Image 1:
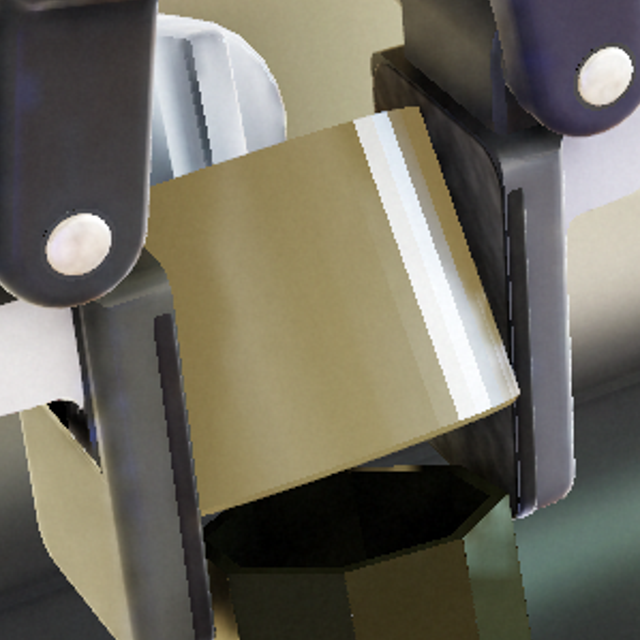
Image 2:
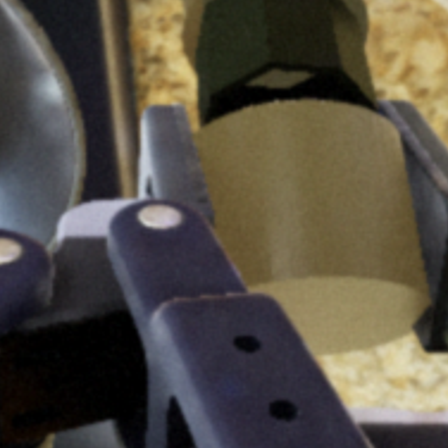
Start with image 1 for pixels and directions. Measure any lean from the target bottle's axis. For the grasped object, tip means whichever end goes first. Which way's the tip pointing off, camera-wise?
Toward the camera.
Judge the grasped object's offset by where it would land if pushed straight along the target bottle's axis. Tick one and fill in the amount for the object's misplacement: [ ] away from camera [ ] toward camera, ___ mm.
Away from camera, 0.8 mm
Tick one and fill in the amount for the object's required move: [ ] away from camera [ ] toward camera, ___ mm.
Toward camera, 0.8 mm
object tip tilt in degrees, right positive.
10
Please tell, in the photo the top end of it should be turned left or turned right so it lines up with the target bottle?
right
